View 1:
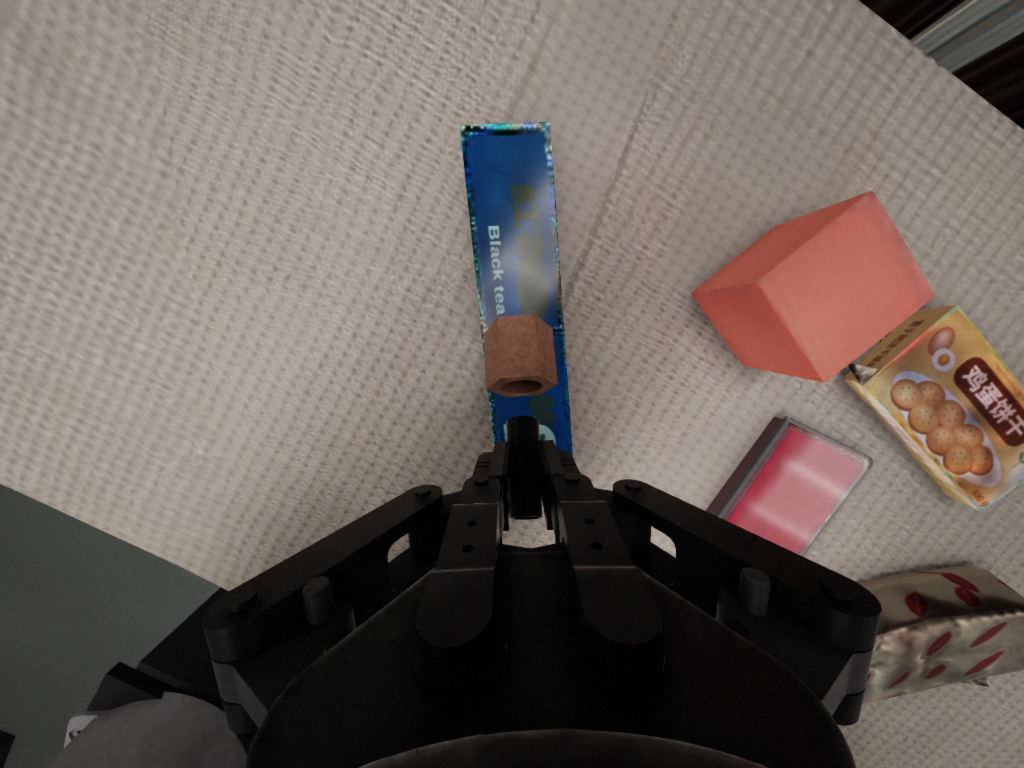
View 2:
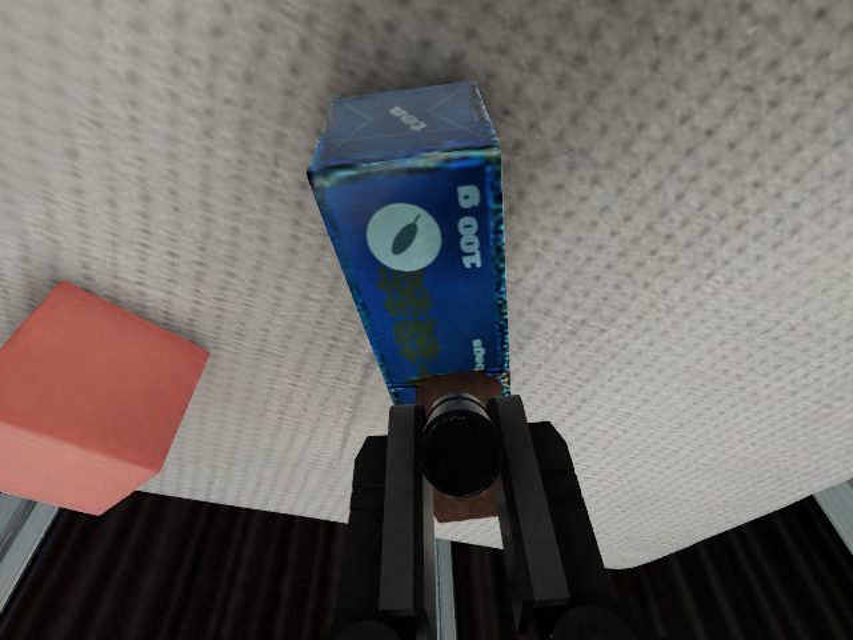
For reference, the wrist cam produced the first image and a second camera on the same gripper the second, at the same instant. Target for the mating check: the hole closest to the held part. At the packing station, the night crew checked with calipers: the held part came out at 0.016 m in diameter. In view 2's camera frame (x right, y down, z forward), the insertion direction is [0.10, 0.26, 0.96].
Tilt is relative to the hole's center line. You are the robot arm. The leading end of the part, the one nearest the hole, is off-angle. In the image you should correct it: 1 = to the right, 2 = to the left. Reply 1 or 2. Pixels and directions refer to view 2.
1
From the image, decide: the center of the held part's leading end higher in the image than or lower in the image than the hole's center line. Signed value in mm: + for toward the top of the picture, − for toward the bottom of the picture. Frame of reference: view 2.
11
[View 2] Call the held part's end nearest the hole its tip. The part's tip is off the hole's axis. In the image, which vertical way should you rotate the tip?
Down
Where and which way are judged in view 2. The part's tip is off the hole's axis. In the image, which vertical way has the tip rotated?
Up
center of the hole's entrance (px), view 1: x=521, y=387
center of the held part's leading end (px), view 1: x=522, y=421
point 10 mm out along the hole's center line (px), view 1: x=522, y=407
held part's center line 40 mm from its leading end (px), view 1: x=525, y=508
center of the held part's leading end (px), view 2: x=458, y=422
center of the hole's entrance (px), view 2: x=462, y=464
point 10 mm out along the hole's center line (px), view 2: x=461, y=465
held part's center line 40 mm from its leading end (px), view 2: x=460, y=449
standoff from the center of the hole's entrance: 14 mm
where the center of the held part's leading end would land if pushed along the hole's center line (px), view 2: x=459, y=424
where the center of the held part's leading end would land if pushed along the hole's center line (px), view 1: x=520, y=394
